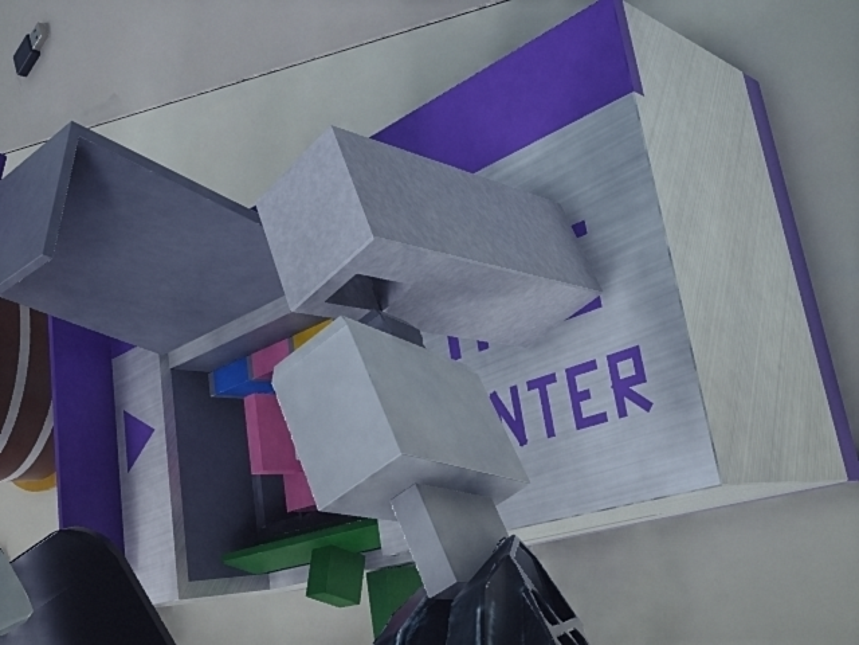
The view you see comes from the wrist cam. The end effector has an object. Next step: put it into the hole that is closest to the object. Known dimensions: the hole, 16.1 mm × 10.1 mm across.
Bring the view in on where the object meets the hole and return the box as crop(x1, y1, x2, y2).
crop(180, 220, 550, 590)
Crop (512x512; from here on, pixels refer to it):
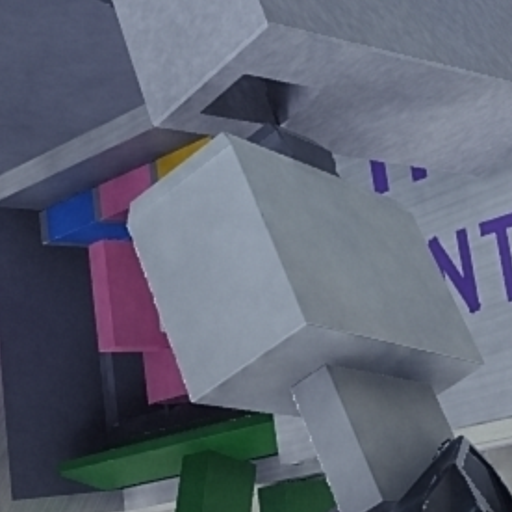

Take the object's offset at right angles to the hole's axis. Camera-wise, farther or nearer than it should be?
Farther

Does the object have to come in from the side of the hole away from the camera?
Yes

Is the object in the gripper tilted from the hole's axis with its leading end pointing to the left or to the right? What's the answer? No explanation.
Left

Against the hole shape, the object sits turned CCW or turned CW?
CW

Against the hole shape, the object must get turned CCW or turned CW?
CCW

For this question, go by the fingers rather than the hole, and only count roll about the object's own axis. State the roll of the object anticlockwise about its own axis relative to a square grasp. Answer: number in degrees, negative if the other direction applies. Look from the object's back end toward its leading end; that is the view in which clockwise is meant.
0

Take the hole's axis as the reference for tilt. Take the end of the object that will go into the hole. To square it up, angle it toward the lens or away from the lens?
Toward the lens

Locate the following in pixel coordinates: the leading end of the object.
(277, 139)

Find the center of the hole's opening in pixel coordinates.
(262, 101)

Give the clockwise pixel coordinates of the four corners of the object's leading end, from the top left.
(235, 142), (268, 116), (317, 137), (284, 161)

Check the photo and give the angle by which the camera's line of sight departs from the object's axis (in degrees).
60 deg

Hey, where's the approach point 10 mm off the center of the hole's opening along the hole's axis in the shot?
(284, 161)

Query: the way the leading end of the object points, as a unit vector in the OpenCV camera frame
[-0.38, -0.80, 0.47]

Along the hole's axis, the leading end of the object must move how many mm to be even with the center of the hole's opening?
4 mm

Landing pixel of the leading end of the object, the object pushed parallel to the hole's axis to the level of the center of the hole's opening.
(269, 118)

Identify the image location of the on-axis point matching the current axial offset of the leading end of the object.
(270, 123)

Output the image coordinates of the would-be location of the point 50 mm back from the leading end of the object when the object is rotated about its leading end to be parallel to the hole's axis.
(396, 465)

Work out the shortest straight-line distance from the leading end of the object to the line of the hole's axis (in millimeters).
6 mm
